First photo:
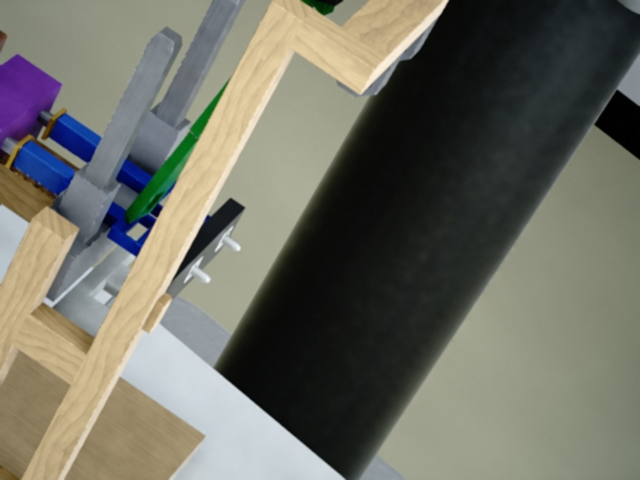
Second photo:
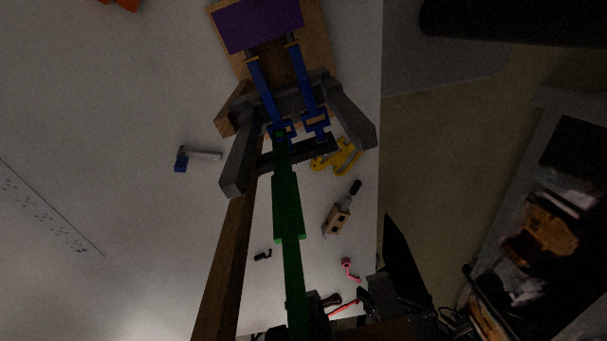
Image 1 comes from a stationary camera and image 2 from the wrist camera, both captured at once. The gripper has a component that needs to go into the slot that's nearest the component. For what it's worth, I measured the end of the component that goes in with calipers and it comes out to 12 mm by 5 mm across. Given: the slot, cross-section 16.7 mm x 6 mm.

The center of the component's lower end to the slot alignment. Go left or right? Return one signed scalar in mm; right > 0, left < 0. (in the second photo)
2.4
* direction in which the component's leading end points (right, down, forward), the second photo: [-0.14, -0.66, 0.74]
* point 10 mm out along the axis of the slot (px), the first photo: (148, 208)

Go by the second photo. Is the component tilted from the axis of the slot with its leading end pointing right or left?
left

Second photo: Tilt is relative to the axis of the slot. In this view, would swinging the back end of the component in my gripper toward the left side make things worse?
No
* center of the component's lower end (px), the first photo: (132, 219)
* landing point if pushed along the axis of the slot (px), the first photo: (130, 222)
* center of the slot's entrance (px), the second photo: (281, 132)
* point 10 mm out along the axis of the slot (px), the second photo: (282, 137)

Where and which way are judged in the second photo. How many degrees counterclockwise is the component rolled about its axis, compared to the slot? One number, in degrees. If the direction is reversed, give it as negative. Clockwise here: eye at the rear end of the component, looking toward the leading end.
-11
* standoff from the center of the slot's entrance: 1.5 mm
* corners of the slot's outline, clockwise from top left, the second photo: (270, 132), (290, 125), (293, 132), (273, 139)

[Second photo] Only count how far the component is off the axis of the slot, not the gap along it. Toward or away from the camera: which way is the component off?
Toward the camera

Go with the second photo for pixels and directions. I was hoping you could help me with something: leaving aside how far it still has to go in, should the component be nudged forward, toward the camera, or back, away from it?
back
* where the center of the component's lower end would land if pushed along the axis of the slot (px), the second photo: (279, 128)

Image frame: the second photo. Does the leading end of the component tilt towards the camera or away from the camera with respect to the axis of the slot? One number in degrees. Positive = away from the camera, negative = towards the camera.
-9
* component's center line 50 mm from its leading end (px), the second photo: (283, 169)
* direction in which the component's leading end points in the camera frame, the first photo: [-0.55, 0.62, 0.57]
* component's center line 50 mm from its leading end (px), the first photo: (195, 140)
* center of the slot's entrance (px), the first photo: (139, 226)
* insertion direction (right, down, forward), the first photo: [-0.42, 0.72, 0.56]
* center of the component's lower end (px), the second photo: (279, 129)

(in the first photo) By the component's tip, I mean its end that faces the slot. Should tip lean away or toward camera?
toward

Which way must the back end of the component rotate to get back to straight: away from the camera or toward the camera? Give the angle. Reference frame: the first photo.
Away from the camera, 2°
